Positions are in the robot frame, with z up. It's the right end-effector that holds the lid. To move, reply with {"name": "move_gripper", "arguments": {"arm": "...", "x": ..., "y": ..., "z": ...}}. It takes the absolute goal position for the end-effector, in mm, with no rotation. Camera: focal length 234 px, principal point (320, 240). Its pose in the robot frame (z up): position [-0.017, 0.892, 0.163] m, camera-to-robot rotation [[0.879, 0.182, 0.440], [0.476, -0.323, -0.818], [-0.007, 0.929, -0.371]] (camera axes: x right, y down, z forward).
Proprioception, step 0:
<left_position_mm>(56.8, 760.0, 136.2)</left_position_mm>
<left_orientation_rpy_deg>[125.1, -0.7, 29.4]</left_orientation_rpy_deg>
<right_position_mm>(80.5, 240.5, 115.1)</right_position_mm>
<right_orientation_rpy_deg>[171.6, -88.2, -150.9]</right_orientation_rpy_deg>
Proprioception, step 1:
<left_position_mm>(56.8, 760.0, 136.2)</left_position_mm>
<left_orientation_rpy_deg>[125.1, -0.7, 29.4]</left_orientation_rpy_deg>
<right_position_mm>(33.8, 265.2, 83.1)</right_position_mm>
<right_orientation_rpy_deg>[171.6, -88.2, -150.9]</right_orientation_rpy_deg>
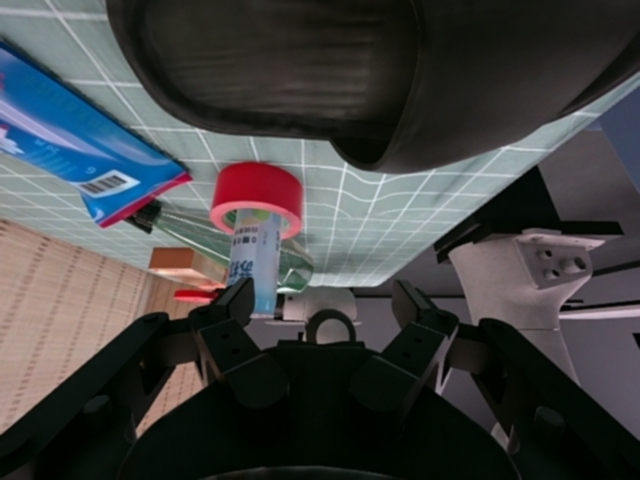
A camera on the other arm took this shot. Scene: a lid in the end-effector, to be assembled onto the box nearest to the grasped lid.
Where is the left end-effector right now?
(56.8, 760.0, 136.2)
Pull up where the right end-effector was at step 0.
(80.5, 240.5, 115.1)
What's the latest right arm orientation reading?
[171.6, -88.2, -150.9]
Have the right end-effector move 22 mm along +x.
{"name": "move_gripper", "arguments": {"arm": "right", "x": 55.8, "y": 265.2, "z": 83.1}}
